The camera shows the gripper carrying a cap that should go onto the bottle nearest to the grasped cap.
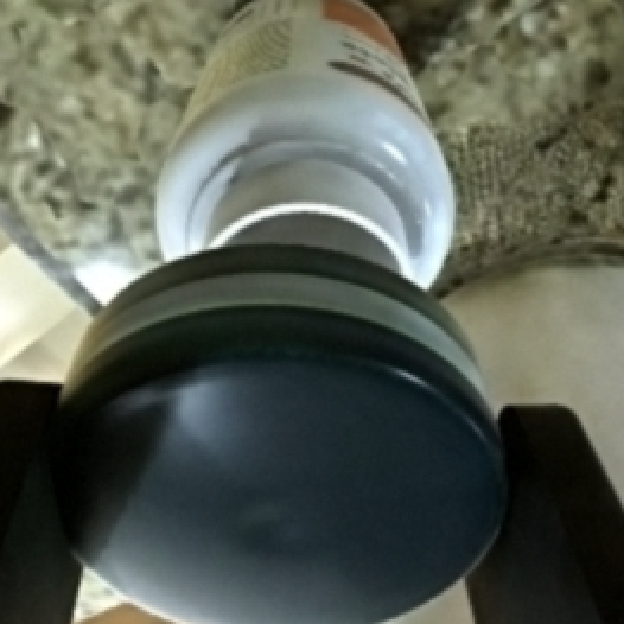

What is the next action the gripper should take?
Move the cap 3 mm right and 10 mm farther from the camera. Then slide it straight on.

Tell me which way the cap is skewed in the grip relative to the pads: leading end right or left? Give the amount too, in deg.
2 degrees right
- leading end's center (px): (276, 420)
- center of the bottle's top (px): (304, 303)
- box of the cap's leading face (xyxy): [71, 239, 484, 546]
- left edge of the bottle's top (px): (190, 299)
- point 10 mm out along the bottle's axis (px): (303, 347)
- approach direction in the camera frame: [-0.01, -0.44, 0.90]
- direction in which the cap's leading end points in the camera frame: [-0.02, -0.44, 0.90]
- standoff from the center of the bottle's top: 34 mm
